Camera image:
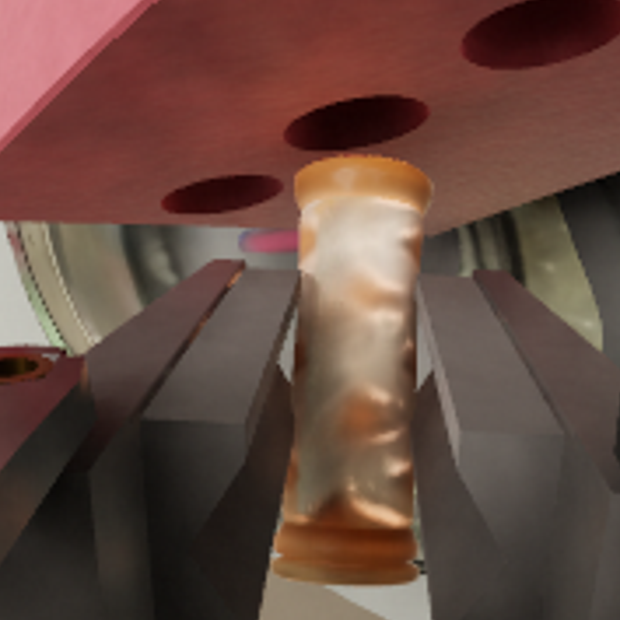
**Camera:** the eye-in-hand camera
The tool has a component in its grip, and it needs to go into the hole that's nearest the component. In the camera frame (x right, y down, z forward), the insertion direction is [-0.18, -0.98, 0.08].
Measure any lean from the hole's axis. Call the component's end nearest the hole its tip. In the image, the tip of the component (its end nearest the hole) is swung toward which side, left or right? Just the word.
right
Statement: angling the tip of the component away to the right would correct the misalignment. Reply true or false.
false
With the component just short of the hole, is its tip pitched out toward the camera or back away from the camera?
Back away from the camera
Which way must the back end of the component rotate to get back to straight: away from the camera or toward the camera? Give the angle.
Away from the camera, 5°
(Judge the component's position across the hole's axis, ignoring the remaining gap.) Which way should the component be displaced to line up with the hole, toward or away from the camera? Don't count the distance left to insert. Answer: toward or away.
toward
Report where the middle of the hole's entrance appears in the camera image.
(356, 125)
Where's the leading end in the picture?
(363, 179)
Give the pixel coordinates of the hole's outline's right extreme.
(429, 112)
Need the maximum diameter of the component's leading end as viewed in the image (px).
137 px
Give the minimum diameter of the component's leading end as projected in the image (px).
48 px
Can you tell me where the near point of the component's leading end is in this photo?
(360, 153)
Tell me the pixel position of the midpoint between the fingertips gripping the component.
(355, 352)
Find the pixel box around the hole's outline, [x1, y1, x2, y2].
[283, 95, 429, 151]
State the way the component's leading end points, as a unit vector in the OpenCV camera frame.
[0.05, -0.99, 0.15]
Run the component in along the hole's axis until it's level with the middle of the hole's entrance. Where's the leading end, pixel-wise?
(356, 140)
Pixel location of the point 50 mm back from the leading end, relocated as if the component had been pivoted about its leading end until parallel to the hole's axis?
(427, 530)
